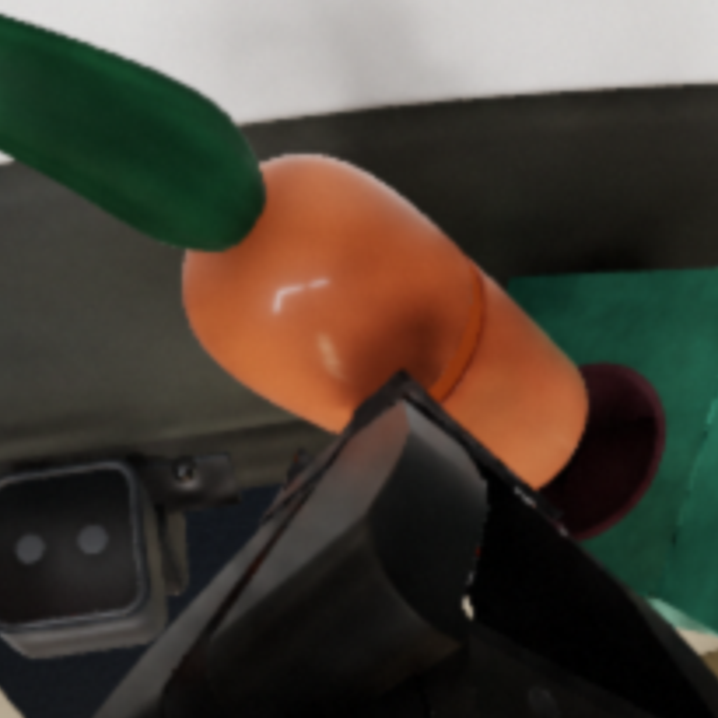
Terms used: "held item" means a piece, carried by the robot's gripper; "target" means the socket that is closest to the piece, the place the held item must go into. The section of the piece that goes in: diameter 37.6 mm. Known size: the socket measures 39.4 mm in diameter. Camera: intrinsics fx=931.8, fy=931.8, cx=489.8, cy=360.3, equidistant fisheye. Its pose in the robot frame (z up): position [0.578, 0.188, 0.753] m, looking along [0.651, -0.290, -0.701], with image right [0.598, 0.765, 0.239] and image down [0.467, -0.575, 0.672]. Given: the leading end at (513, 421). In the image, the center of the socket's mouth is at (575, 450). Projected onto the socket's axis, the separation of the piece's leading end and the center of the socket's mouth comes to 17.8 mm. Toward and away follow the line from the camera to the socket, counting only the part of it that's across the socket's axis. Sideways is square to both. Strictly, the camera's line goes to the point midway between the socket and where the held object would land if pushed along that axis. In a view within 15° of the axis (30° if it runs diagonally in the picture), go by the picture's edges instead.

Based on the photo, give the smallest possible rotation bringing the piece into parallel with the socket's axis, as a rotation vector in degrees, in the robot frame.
[0, -5, 1]

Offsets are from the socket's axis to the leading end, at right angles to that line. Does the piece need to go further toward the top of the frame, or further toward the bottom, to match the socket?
Further toward the top

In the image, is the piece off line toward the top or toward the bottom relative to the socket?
Toward the bottom

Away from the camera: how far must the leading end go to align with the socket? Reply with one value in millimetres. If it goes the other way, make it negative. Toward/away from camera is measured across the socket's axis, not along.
-2.3

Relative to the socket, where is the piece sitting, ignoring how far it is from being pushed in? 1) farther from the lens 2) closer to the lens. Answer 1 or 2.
1

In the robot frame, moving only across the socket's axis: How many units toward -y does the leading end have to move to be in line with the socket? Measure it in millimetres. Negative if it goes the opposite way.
-3.5

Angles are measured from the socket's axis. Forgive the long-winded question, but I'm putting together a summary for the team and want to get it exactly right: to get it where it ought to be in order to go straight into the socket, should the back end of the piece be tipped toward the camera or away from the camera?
Away

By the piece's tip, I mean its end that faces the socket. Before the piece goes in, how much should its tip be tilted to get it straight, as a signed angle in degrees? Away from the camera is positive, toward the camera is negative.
-5°

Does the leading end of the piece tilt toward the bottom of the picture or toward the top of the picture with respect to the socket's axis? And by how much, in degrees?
up, 1°

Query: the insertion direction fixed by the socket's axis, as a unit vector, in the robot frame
[1.00, 0.00, 0.00]

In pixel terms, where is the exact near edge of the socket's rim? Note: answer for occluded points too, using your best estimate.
(635, 493)

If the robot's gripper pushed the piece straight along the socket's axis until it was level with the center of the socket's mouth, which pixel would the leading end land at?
(561, 456)
